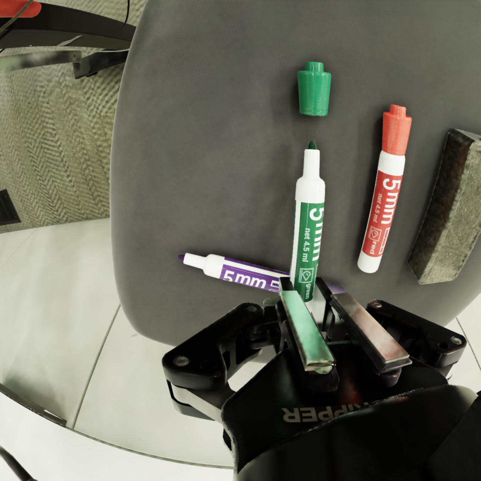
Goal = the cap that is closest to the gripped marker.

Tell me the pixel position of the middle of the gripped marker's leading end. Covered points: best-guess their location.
(312, 140)
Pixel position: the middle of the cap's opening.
(313, 113)
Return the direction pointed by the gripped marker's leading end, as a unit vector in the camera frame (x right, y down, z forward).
[0.00, -0.94, -0.34]
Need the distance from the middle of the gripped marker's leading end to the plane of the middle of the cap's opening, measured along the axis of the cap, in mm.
15.6 mm
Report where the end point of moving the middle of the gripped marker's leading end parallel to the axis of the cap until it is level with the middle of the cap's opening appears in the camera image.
(313, 114)
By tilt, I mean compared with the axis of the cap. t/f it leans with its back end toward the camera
true
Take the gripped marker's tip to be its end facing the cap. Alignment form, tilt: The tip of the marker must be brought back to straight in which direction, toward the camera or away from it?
The tip must be brought back 16.3° toward the camera.
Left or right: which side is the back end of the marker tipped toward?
Right
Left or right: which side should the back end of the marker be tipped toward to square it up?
Left
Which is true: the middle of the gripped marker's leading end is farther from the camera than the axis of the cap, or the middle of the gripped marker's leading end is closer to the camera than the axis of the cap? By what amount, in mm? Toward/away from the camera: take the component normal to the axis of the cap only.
Unclear from this view: probably between 7.0 mm closer and 14.0 mm farther. A closer look or another angle would help.
